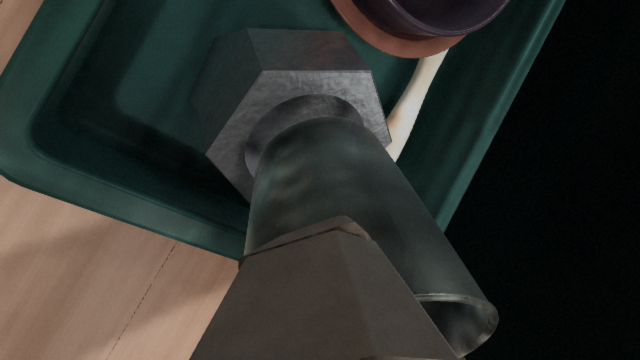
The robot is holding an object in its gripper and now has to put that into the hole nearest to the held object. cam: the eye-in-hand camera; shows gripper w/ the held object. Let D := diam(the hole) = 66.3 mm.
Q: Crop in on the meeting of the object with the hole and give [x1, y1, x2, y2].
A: [110, 0, 450, 340]
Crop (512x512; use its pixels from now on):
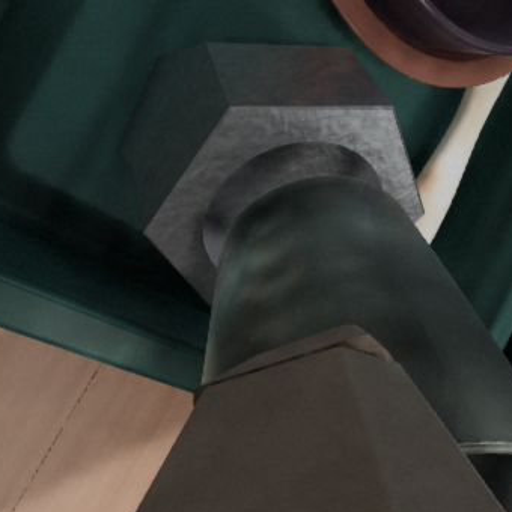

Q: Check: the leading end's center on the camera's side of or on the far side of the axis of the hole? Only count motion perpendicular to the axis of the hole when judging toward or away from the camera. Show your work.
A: Leading end at [315, 248], hole at [296, 223]
Gap along the axis ≈ 32.4 mm
Pushed straight in, it lands at [286, 182]
Its miss has a component of 41.4 px towards the camera
Scale that way ≈ 2.22 px/mm
Offset = 41.4 / 2.22 = 18.6 mm
So: camera's side

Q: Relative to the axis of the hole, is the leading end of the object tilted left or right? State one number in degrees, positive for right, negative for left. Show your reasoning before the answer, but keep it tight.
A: Leading end at [315, 248]
20 mm back along its center line: [327, 301]
If it were straight, that would be at [337, 299]
The difference has a component of 9.6 px left
At about 3.77 px/mm, that's 9.6 / 3.77 = 2.5 mm
Its back end leans asin(2.5 / 20) = 7° that way, so its leading end points right
So: +7

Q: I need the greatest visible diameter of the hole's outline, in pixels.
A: 187 px

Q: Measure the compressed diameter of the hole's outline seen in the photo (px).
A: 138 px

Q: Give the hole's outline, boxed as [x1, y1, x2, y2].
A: [203, 141, 383, 288]

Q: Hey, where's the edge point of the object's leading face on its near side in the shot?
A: [286, 179]
